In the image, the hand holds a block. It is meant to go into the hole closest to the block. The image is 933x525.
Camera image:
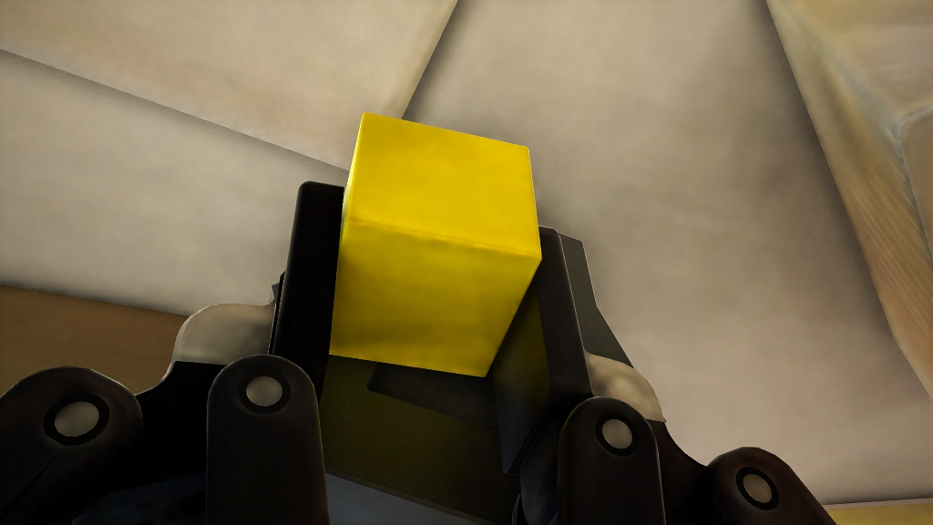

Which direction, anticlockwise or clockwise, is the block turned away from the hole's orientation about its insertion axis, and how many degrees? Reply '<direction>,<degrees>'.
anticlockwise,12
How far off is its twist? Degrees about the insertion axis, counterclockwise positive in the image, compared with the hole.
+12
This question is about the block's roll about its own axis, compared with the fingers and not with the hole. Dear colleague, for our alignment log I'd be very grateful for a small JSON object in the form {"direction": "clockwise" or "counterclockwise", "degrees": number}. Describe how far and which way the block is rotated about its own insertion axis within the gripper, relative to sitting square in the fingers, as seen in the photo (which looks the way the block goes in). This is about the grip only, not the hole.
{"direction": "clockwise", "degrees": 3}
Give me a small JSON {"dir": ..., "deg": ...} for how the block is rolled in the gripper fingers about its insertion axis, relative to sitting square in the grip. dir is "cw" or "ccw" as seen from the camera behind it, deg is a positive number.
{"dir": "cw", "deg": 3}
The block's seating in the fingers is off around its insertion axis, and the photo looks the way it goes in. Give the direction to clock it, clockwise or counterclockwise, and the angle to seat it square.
counterclockwise, 3°
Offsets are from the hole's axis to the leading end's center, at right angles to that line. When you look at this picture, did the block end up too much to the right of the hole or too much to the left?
left
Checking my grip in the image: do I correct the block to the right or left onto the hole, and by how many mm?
Right, 15 mm
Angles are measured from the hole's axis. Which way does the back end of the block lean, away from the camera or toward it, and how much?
Toward the camera, 2 degrees.
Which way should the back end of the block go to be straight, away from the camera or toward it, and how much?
Away from the camera, 2 degrees.
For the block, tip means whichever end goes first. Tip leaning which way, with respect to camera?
Away from the camera.
